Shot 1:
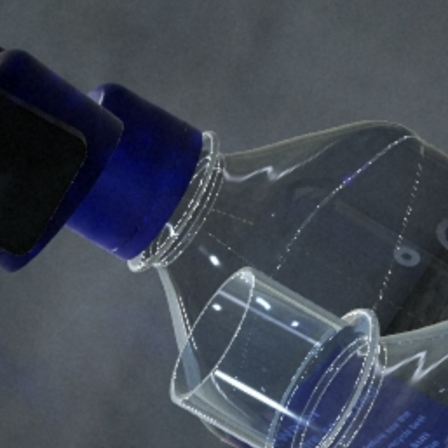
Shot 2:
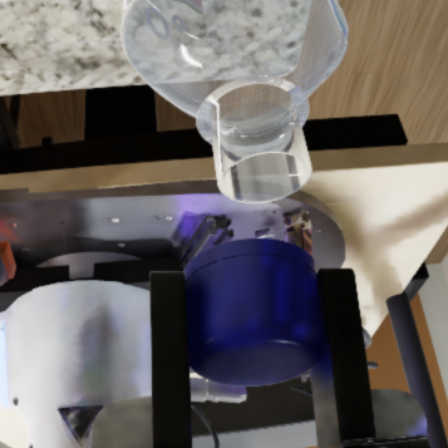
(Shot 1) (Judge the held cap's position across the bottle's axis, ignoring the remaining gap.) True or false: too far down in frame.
False
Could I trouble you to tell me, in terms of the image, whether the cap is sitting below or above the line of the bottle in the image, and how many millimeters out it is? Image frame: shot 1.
Above, 7.4 mm
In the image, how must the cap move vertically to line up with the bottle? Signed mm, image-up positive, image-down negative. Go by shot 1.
-7.4 mm
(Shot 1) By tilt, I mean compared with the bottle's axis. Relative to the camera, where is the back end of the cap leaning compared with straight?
Away from the camera
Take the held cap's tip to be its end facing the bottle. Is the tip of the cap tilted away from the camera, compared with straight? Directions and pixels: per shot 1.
No
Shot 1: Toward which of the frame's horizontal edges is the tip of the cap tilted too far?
Toward the bottom edge
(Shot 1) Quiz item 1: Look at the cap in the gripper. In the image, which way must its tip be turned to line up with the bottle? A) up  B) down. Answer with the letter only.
A
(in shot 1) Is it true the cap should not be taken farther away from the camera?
Yes
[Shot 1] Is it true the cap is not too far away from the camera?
No
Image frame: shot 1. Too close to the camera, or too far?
Too far.
